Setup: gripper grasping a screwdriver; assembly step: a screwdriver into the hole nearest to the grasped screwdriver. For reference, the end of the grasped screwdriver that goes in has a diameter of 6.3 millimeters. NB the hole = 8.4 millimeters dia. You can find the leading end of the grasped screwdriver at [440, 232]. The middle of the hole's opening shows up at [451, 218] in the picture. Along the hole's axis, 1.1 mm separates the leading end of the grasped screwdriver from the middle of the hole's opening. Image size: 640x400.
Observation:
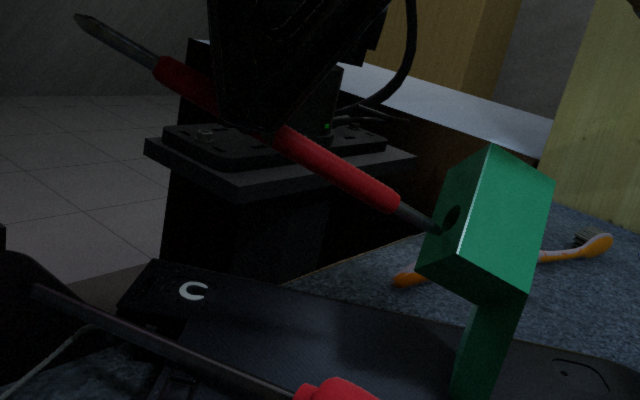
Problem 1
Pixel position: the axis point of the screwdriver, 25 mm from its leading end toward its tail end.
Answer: [368, 189]

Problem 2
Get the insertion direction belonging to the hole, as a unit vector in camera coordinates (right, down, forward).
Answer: [0.86, 0.47, 0.18]

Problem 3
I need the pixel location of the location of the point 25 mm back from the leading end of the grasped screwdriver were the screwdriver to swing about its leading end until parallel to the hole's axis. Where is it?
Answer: [362, 188]

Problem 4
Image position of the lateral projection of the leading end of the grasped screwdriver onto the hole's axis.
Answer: [447, 216]

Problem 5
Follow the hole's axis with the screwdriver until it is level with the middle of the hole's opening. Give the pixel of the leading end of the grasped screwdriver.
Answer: [444, 234]

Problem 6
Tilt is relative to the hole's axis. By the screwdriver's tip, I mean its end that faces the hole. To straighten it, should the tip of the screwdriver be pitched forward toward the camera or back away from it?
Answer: The tip should be pitched forward toward the camera.

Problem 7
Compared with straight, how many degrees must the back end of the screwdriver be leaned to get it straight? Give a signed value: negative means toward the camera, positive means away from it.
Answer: +10°

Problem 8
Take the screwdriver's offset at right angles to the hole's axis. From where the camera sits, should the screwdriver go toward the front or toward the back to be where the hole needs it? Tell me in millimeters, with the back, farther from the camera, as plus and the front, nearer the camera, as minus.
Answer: +1.7 mm

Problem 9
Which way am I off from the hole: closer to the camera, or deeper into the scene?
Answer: Closer to the camera.
